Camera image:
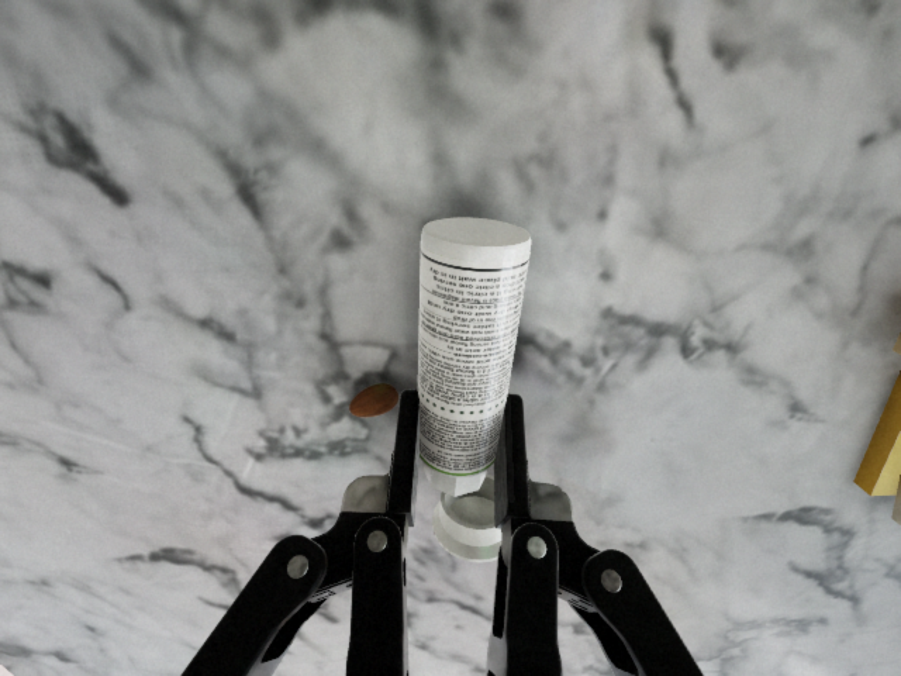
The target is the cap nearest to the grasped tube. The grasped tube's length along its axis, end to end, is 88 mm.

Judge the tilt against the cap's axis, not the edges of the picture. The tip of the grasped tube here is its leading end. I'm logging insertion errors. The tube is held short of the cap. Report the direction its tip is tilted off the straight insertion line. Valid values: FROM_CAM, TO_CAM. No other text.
FROM_CAM

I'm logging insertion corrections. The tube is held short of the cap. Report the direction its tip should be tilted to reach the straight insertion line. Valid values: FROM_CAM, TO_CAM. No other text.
TO_CAM

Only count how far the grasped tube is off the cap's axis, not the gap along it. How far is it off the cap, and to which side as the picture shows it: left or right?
9 mm to the left

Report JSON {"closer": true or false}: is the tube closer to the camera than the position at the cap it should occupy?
{"closer": true}

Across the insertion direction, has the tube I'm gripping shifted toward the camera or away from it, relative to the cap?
It has shifted toward the camera.

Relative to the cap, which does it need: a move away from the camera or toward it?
away

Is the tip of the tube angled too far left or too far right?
Too far left

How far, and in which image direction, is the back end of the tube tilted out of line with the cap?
2° to the right
